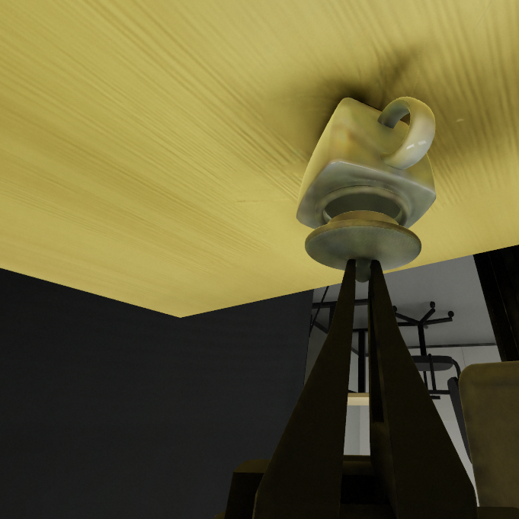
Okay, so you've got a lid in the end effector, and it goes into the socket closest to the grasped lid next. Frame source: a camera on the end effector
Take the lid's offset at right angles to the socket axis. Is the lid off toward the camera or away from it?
away
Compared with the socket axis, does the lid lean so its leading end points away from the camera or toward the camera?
toward
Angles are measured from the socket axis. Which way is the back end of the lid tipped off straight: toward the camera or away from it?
The back end is tipped away from the camera.
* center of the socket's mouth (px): [362, 219]
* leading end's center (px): [362, 228]
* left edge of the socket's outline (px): [321, 219]
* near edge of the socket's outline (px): [362, 193]
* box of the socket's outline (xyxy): [321, 194, 402, 239]
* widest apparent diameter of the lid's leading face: 73 px
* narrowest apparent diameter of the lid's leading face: 34 px
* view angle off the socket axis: 56°
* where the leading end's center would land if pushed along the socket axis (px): [362, 221]
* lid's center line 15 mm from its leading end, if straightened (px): [362, 256]
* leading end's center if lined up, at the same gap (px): [362, 226]
